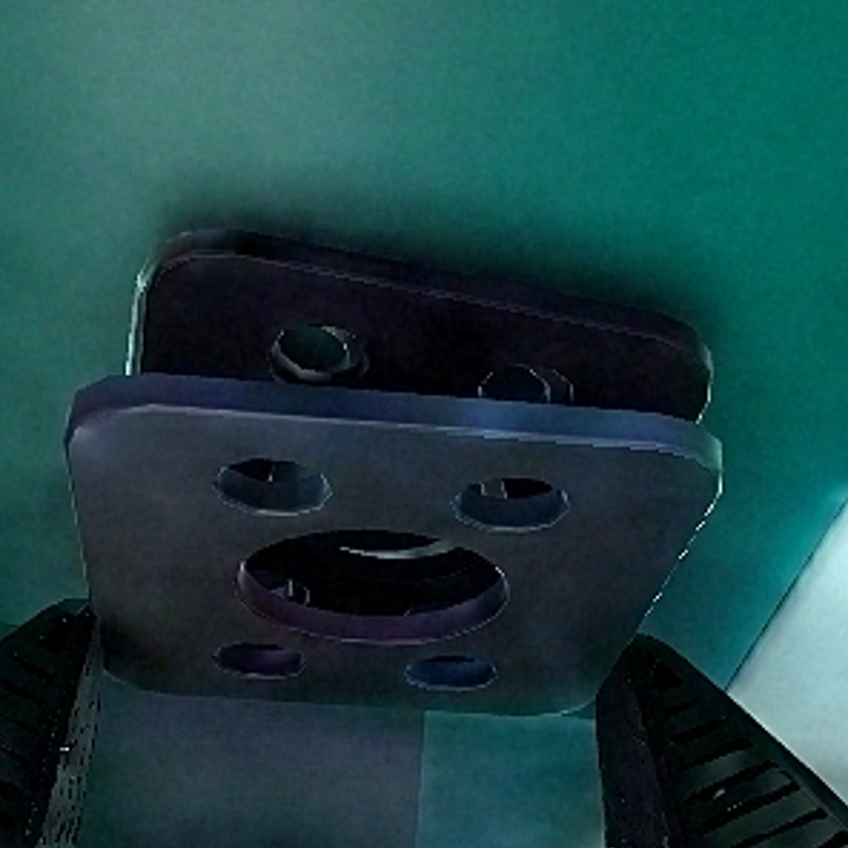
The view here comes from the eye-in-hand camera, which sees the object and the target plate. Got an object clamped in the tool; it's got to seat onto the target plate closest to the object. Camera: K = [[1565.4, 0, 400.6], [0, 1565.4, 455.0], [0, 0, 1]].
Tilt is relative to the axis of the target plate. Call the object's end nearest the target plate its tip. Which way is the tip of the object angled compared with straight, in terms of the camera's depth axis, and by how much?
Toward the camera, 12°
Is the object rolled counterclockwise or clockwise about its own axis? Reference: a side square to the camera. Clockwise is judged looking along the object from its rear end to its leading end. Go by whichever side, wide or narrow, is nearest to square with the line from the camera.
clockwise
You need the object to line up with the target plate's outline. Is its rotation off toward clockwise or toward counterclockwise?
It's off toward counterclockwise.
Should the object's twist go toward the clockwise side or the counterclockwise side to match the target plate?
clockwise
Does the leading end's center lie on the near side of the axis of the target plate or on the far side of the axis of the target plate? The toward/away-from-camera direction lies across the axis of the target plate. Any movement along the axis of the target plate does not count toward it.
near side
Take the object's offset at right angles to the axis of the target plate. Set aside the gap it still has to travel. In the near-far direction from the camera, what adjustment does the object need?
Move it farther from the camera.
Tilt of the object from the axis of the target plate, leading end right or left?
left
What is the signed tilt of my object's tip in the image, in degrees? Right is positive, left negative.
-4°
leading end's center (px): (372, 562)
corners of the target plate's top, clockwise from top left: (147, 232), (741, 348), (560, 708), (110, 631)
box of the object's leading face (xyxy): [59, 365, 745, 696]
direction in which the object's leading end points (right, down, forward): [0.03, -0.87, 0.50]
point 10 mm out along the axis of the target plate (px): (377, 587)
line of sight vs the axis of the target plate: 50 deg
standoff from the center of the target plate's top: 12.6 mm
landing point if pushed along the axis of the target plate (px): (384, 459)
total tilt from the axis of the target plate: 13 deg
